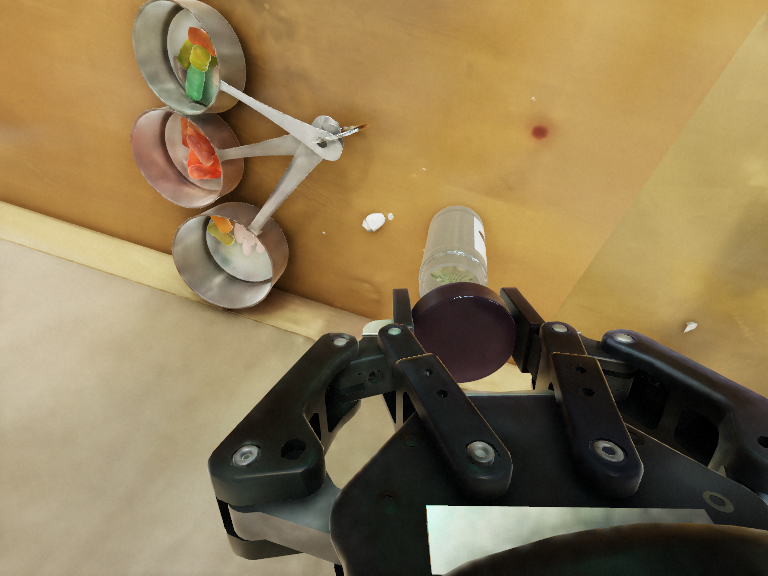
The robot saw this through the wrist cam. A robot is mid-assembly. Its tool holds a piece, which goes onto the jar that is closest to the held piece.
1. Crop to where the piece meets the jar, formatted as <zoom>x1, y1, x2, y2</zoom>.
<zoom>310, 180, 540, 410</zoom>
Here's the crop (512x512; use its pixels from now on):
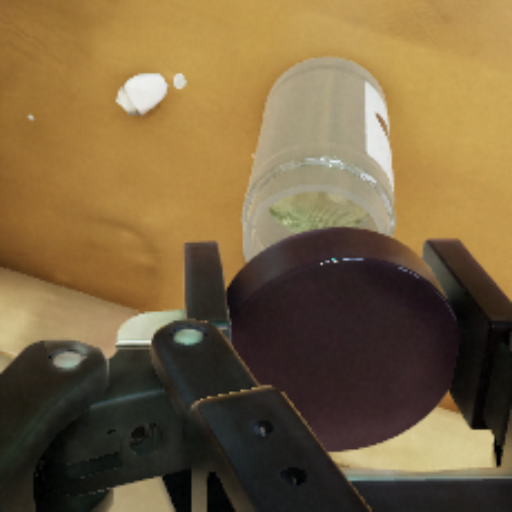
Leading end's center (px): (328, 325)
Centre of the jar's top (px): (315, 247)
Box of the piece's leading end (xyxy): [215, 225, 443, 413]
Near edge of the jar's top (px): (318, 184)
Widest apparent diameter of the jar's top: 149 px
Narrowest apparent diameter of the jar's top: 119 px
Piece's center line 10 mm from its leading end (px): (338, 357)
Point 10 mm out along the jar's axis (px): (313, 269)
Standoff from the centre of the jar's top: 54.1 mm
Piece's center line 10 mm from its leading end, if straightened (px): (327, 360)
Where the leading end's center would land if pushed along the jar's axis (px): (334, 188)
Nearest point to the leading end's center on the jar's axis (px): (305, 392)
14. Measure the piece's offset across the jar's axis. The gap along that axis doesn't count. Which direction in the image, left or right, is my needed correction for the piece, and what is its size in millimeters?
Left, 3.9 mm
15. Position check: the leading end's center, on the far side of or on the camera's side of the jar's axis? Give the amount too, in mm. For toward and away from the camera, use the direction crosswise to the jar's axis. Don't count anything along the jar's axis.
Camera's side, 18.3 mm
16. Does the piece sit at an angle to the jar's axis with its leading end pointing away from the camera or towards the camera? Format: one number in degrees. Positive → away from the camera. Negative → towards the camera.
4.8
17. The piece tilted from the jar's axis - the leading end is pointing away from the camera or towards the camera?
Away
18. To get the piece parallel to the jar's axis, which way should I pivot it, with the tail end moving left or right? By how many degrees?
Left, 10.9°
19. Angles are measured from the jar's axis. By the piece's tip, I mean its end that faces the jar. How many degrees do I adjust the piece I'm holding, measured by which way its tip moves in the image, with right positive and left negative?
10.9°
